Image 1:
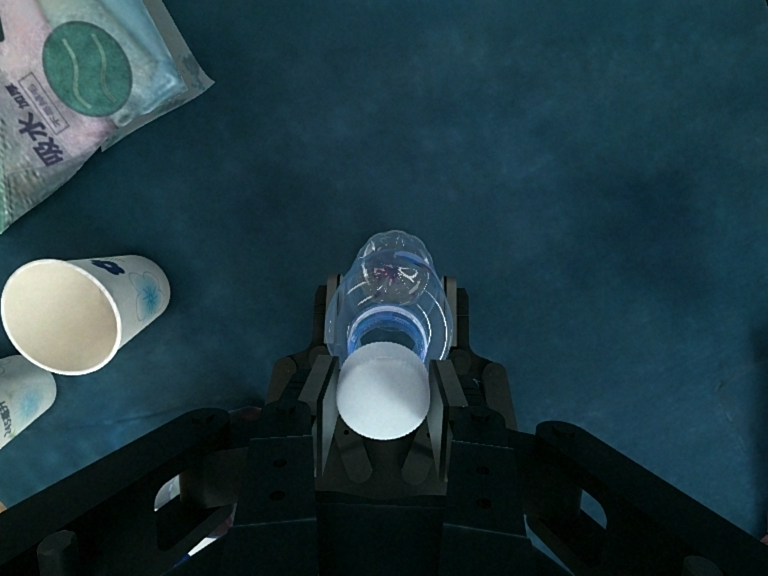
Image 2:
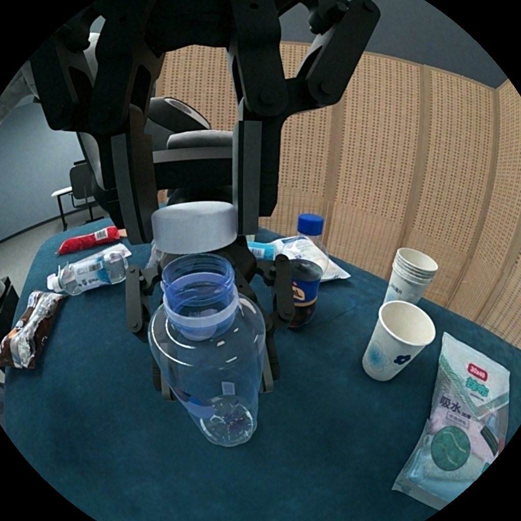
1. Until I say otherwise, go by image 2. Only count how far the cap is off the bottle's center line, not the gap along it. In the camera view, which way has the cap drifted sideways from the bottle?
To the right

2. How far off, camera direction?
5 mm too far from the camera.

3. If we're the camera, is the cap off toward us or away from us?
away from us

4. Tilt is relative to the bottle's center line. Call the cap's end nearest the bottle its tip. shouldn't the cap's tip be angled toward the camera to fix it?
no

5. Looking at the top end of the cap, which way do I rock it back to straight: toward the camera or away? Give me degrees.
Toward the camera, 5°
